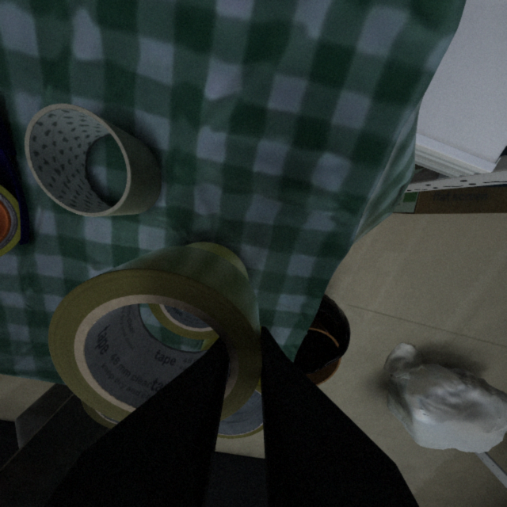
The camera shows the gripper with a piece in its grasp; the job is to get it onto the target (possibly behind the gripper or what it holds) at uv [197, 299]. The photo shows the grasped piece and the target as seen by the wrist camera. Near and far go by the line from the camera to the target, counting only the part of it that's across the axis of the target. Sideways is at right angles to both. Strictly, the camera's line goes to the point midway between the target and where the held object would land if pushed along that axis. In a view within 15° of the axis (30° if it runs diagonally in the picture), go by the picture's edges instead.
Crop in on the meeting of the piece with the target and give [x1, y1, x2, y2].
[30, 130, 310, 410]
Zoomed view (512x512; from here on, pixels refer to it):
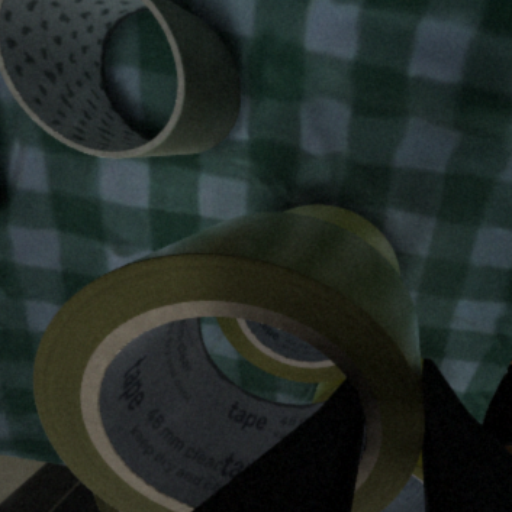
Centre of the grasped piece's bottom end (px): (291, 334)
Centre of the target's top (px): (306, 308)
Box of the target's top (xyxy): [211, 219, 399, 383]
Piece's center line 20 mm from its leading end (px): (271, 369)
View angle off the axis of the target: 36°
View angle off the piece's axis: 41°
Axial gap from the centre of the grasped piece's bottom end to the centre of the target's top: 45.1 mm
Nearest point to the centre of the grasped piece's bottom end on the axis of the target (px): (273, 364)
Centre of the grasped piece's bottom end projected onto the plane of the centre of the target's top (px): (321, 284)
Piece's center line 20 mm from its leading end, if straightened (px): (271, 369)
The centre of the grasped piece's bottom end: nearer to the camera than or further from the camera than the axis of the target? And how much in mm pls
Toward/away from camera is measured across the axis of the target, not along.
18.7 mm nearer
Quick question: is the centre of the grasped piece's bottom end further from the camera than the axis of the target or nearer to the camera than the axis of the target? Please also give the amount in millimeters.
18.7 mm nearer
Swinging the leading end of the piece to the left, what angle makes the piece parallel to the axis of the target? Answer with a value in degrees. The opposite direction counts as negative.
0
